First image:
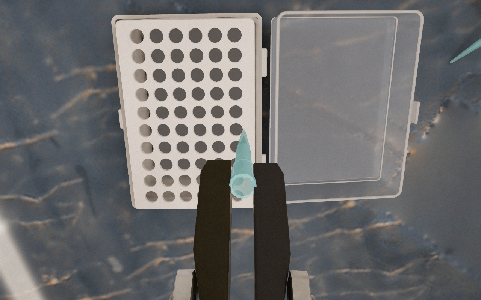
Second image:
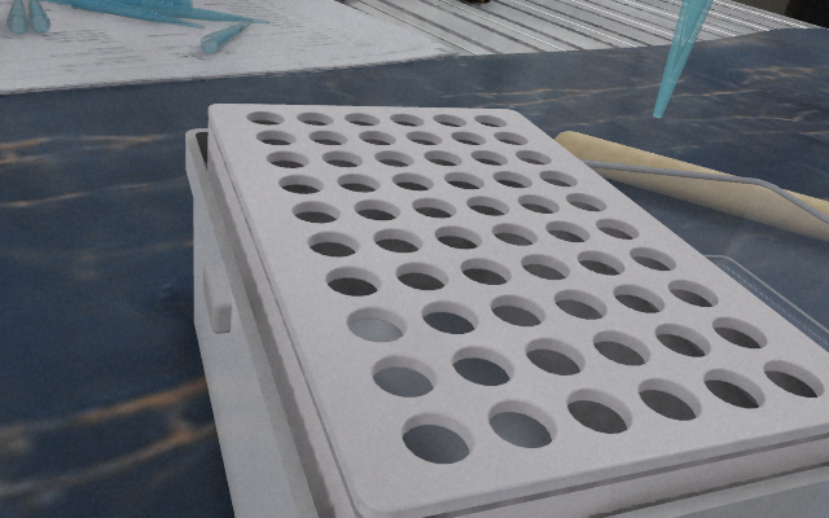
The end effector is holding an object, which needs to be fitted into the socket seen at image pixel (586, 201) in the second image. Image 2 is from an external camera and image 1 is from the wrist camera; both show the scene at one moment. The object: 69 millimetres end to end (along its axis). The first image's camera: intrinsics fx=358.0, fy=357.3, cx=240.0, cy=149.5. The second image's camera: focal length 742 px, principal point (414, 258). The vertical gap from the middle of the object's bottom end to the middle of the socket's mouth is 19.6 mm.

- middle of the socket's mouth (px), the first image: (235, 112)
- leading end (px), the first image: (243, 130)
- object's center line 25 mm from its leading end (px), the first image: (243, 145)
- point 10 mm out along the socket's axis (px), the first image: (235, 115)
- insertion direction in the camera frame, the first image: [0.01, -0.29, 0.96]
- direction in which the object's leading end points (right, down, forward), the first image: [0.01, -0.32, 0.95]
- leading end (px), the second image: (657, 116)
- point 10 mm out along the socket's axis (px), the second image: (600, 153)
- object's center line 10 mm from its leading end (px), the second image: (676, 59)
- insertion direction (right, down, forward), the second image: [-0.15, 0.86, 0.50]
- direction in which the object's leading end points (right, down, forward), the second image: [-0.15, 0.84, 0.52]
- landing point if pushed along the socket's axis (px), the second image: (624, 216)
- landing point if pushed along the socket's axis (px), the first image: (243, 122)
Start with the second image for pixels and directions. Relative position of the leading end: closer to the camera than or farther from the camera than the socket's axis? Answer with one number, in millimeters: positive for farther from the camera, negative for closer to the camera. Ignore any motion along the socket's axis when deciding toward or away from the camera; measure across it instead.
-1.9
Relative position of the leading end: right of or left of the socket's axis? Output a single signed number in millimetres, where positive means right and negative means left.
7.5
